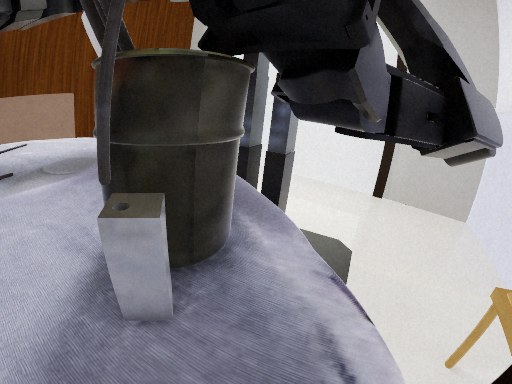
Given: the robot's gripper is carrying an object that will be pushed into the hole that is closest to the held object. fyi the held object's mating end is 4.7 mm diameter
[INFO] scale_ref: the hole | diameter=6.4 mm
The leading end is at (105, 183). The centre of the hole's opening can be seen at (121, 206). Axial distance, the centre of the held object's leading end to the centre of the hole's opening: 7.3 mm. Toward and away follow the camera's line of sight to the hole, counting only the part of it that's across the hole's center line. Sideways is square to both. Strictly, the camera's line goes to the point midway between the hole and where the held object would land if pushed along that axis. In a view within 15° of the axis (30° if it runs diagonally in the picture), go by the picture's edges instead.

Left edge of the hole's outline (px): (112, 207)
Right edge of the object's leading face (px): (111, 183)
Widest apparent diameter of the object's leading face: 12 px
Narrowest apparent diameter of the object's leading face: 4 px
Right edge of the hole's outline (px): (130, 205)
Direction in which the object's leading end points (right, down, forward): [-0.12, 0.94, 0.32]
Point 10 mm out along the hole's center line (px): (118, 178)
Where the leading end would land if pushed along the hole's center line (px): (107, 203)
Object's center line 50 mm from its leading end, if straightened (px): (107, 33)
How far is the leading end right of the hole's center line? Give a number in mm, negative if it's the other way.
-4.9
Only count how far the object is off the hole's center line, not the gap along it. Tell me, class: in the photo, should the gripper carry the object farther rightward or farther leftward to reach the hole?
It should carry it farther rightward.
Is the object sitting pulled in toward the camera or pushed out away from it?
Pushed out away from the camera, 4.4 mm.
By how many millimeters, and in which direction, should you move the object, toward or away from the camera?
4.4 mm toward the camera
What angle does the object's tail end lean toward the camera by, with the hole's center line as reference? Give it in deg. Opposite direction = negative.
-2
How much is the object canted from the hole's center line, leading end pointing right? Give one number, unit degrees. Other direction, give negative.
-1
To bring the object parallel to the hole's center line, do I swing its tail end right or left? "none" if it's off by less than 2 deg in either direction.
none
